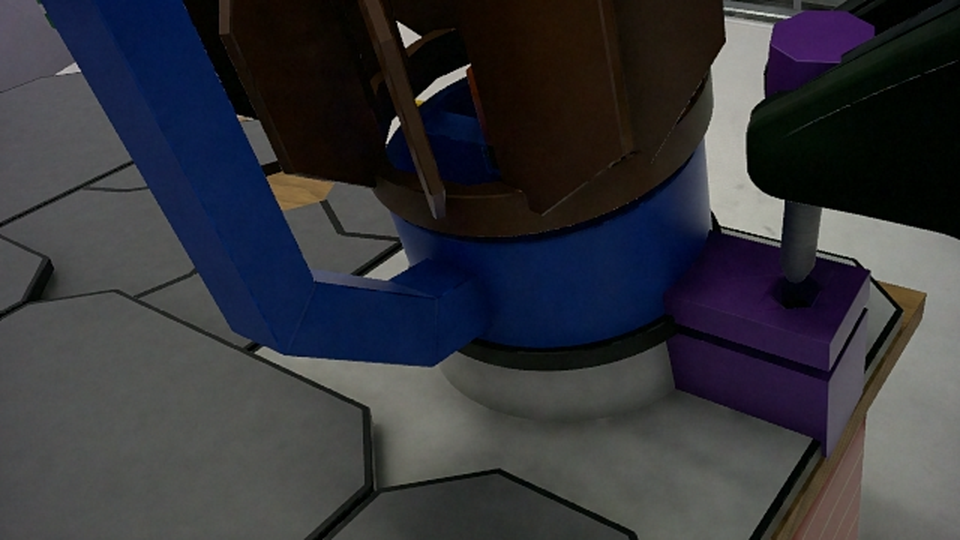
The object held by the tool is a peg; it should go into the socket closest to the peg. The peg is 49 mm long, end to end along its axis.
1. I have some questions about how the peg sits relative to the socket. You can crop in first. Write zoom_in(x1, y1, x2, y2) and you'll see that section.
zoom_in(720, 180, 870, 330)
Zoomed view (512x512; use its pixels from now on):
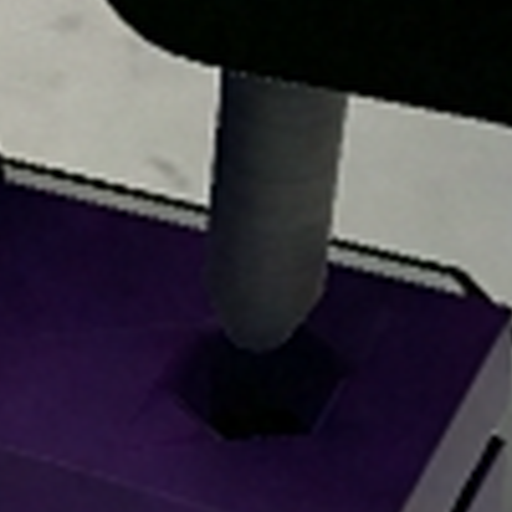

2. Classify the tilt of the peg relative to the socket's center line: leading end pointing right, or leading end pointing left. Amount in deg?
Left, 5°

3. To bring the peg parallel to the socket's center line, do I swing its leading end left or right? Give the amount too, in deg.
Right, 5°

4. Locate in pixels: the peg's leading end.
(256, 333)

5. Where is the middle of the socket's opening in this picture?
(257, 375)

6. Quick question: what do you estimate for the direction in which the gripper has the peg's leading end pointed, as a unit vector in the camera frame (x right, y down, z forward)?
[0.15, 0.71, 0.68]

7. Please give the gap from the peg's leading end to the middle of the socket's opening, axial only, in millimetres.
3 mm

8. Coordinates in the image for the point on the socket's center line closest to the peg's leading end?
(257, 331)

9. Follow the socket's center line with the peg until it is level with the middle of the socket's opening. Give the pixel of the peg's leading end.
(256, 378)
